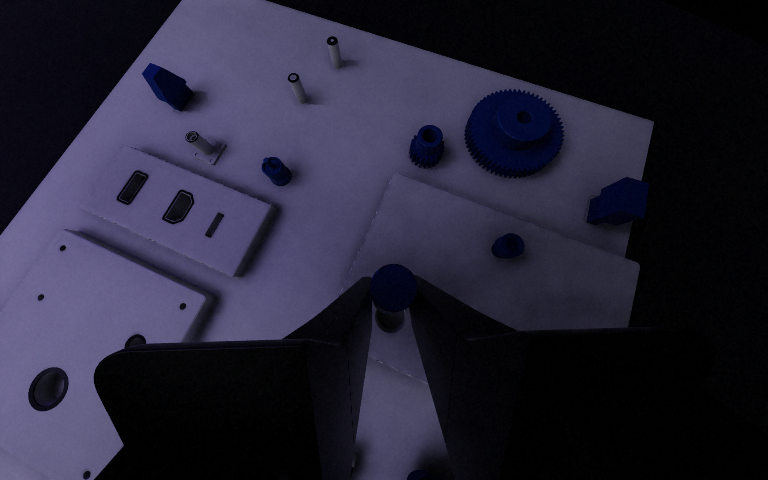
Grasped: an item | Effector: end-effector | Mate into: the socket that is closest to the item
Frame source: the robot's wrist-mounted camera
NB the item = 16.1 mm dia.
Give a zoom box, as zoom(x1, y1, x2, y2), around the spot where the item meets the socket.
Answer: zoom(350, 250, 460, 360)
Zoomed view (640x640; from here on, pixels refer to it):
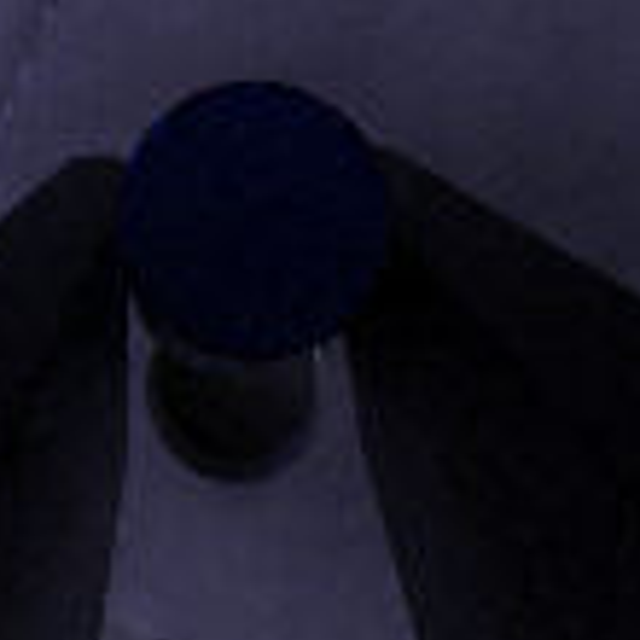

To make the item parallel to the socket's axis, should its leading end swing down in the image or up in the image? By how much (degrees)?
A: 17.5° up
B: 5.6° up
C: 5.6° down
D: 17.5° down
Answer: B

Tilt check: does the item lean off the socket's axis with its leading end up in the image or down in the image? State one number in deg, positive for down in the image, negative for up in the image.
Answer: 5.6

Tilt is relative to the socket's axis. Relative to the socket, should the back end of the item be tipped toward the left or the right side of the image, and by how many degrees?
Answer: Toward the left side, 2.7 degrees

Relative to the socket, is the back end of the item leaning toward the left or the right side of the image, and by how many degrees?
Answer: Toward the right side, 2.7 degrees

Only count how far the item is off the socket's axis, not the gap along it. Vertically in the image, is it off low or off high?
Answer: High

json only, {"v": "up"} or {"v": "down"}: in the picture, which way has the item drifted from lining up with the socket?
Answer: {"v": "up"}
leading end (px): (221, 280)
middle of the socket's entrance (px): (236, 387)
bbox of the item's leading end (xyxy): [133, 192, 309, 372]
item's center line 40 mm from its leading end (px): (246, 232)
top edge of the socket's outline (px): (236, 295)
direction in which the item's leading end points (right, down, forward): [-0.02, 0.31, 0.95]

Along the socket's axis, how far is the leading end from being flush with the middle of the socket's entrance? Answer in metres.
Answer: Can't tell exactly when looking along the axis: about 0.0000 to 0.0120 m. A look from the side would settle it.
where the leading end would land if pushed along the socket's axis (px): (222, 279)
